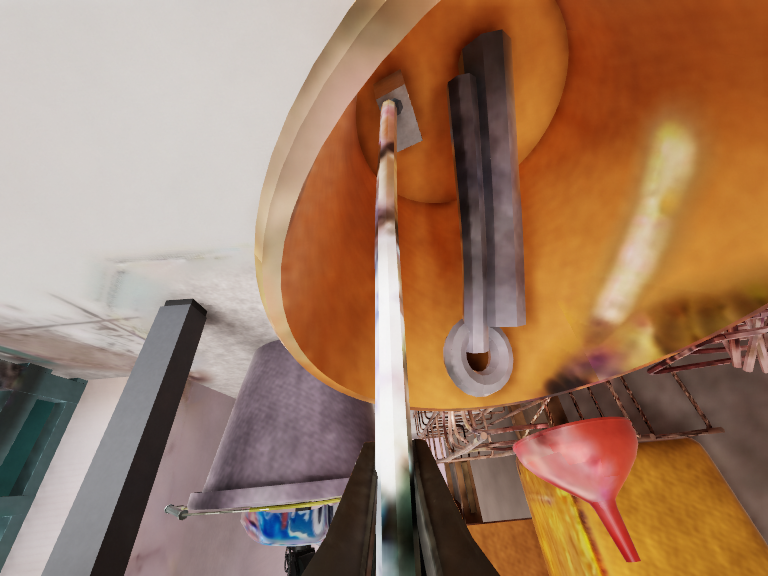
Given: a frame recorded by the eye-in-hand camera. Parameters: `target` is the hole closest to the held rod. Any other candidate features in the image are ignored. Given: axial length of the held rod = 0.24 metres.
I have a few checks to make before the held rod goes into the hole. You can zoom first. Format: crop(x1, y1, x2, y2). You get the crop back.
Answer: crop(340, 60, 440, 160)
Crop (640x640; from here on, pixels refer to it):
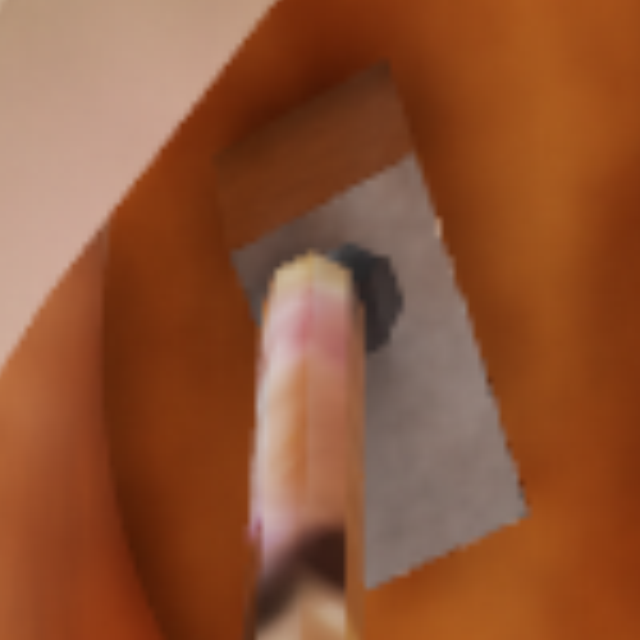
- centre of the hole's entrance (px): [348, 305]
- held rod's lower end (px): [312, 309]
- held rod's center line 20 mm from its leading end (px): [315, 409]
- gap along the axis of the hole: 1.3 mm
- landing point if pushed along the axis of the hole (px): [311, 303]
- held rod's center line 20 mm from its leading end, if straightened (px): [331, 401]
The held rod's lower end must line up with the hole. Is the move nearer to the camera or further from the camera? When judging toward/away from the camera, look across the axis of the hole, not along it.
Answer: further
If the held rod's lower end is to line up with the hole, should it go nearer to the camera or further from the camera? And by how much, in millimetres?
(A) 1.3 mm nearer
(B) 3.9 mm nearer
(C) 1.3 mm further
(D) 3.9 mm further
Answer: C
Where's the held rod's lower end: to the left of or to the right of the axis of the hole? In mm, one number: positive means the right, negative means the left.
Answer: -3.7
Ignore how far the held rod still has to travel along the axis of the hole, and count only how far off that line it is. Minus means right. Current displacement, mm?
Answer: 3.7 mm
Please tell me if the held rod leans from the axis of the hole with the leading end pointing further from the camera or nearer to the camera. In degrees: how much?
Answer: 1° nearer
